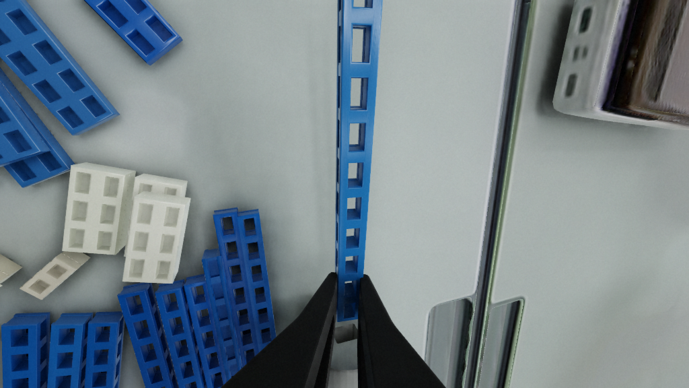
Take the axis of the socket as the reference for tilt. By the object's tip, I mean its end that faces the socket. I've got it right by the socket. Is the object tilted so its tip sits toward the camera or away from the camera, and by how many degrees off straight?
Tip away from the camera, 12.8°

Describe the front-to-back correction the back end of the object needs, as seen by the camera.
Leaning away from the camera

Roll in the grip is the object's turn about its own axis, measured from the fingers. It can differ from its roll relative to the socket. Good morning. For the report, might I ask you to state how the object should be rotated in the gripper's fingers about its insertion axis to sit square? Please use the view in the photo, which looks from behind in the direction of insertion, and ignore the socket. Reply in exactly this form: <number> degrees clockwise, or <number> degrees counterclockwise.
14.1 degrees clockwise

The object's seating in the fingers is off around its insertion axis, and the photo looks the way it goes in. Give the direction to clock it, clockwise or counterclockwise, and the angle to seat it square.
clockwise, 14.1°

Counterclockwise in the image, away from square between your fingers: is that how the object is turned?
Yes

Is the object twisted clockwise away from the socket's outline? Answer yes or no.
Yes

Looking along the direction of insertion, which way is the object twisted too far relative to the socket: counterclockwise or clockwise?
clockwise

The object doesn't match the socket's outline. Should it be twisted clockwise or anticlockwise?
anticlockwise

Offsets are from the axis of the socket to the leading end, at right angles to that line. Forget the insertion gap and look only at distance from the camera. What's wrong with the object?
Too close to the camera.

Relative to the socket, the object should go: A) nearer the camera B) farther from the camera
B
